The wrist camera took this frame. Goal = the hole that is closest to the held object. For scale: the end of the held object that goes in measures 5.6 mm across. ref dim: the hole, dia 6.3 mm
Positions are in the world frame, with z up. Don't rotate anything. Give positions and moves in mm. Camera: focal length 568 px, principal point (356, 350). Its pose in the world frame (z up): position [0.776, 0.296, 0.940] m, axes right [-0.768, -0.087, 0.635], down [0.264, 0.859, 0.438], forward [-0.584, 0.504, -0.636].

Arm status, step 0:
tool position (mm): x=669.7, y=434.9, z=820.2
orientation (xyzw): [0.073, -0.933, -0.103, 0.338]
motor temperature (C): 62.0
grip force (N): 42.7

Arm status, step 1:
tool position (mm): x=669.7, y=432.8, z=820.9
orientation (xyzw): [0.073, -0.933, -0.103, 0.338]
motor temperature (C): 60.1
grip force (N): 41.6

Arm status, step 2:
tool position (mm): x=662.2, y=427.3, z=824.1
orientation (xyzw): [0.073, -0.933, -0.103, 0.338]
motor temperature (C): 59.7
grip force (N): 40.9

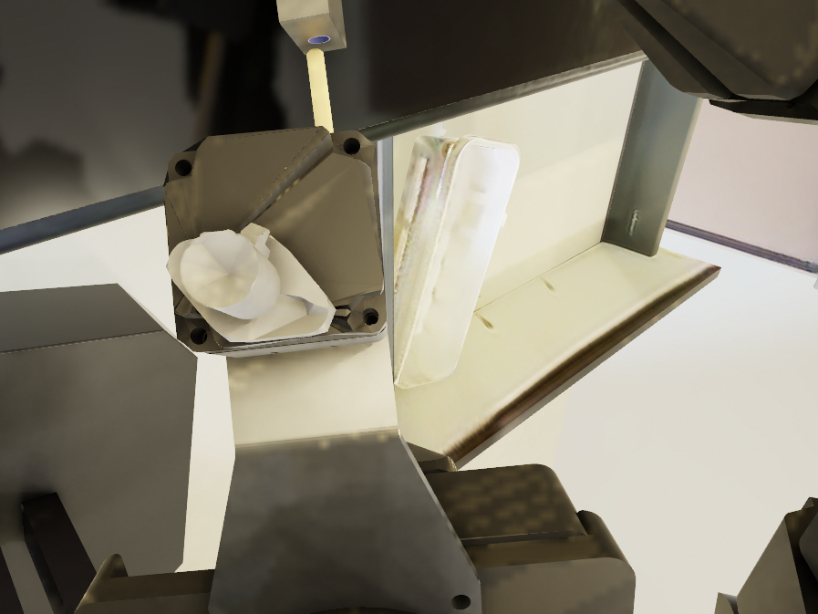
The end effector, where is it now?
x=662.2, y=427.3, z=824.1

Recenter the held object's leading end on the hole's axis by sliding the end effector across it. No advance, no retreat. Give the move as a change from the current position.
x=0.5, y=-1.4, z=3.5
